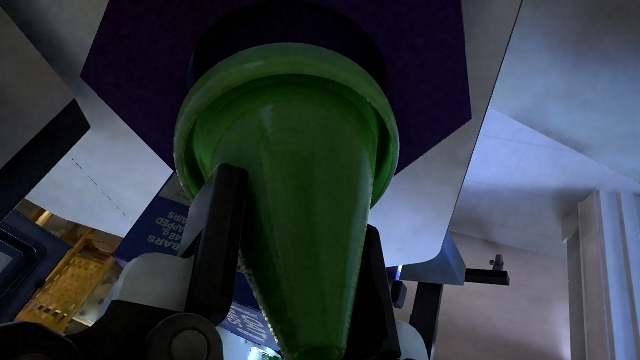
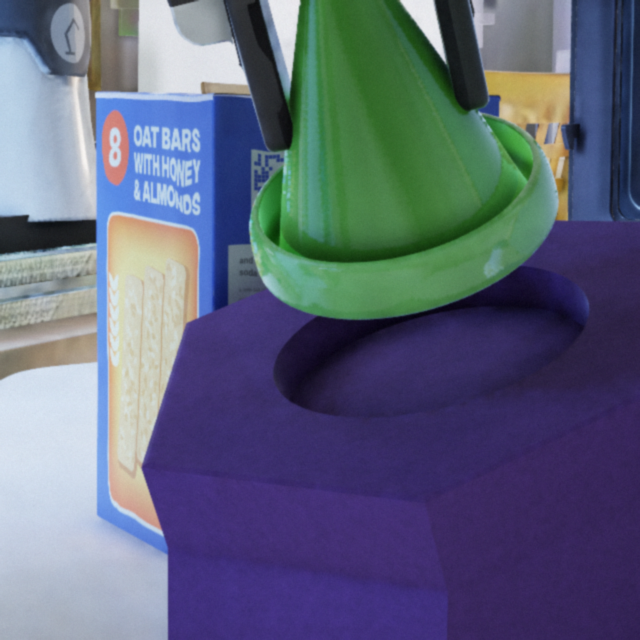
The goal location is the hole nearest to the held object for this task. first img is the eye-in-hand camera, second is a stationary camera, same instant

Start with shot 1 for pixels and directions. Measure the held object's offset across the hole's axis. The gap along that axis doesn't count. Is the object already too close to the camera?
Yes

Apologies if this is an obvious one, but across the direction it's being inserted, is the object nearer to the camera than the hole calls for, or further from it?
nearer

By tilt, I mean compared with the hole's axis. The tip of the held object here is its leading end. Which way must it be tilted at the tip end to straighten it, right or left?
right

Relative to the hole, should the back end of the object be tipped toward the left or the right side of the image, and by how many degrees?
Toward the left side, 5.2 degrees

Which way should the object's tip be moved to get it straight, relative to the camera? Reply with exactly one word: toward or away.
toward

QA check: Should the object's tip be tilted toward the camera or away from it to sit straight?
The tip should be tilted 7.9° toward the camera.

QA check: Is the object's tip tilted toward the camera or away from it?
The tip is tilted 7.9° away from the camera.
